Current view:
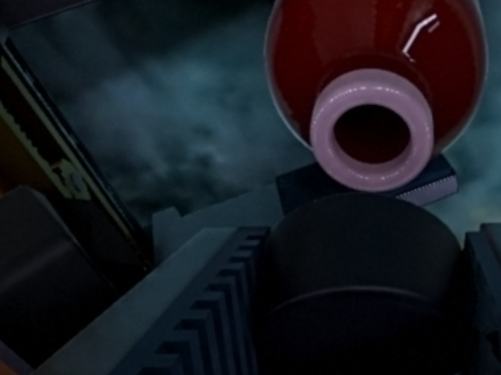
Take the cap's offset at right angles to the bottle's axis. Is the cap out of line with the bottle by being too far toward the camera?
Yes

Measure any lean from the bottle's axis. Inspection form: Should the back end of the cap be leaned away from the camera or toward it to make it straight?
The back end should be leaned 2° toward the camera.

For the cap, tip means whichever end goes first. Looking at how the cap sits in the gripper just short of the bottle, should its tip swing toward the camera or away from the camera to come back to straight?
Its tip should swing 2° away from the camera.
